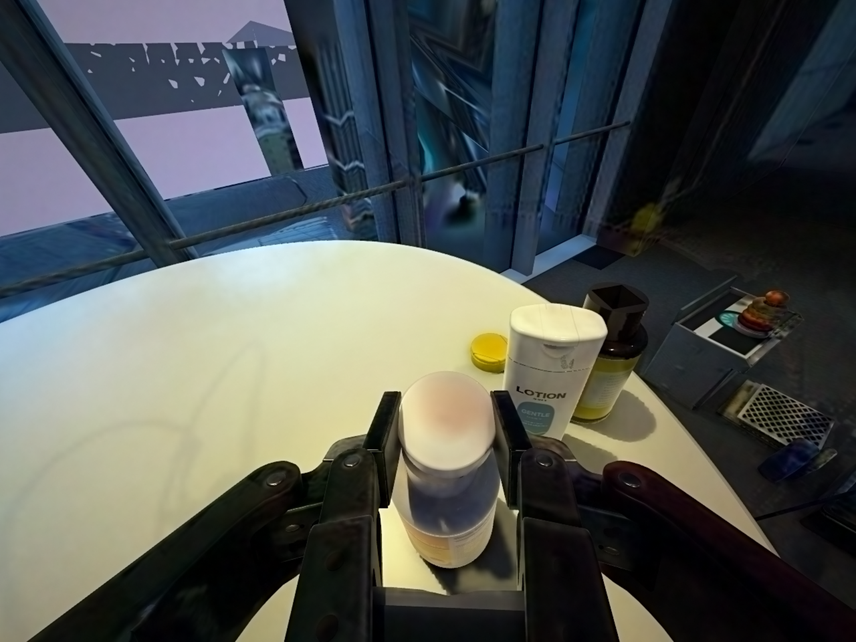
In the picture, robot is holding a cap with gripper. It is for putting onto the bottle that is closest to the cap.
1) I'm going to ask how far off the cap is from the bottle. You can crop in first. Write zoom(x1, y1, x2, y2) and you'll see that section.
zoom(350, 360, 540, 550)
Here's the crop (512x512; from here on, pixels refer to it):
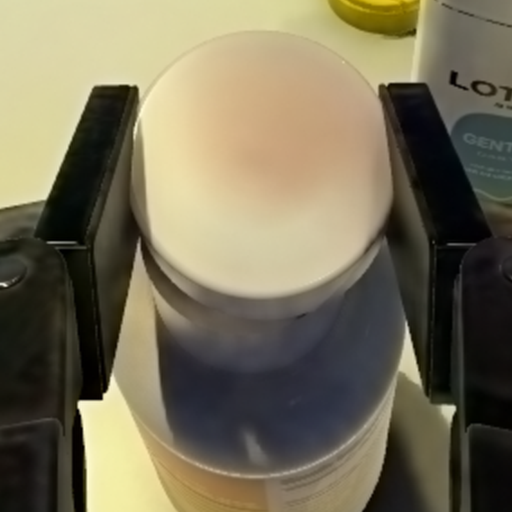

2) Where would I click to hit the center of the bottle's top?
(243, 223)

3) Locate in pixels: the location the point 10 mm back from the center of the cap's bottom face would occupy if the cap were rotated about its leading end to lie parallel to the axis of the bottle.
(258, 142)

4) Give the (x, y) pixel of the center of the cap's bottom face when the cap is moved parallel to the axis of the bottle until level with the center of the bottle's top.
(265, 220)

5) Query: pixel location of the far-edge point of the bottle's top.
(234, 132)

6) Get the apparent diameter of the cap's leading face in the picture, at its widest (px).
260 px

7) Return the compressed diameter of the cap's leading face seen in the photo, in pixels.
255 px

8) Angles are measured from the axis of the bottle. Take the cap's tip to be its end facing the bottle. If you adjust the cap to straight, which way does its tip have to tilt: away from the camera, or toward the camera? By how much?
Toward the camera, 11 degrees

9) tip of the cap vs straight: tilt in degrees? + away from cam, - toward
+11°

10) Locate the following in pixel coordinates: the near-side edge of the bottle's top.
(253, 334)

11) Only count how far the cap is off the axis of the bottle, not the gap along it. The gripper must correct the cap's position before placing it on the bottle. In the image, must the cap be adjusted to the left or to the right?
To the left

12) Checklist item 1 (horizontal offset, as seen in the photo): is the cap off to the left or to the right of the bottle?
Right

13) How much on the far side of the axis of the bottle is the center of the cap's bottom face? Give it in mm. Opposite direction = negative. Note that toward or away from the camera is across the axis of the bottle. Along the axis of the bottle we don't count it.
0.1

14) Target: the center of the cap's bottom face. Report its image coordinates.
(261, 178)

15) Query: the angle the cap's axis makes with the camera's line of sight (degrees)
20°

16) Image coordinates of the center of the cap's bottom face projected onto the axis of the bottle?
(237, 181)

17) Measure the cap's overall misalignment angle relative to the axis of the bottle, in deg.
11°
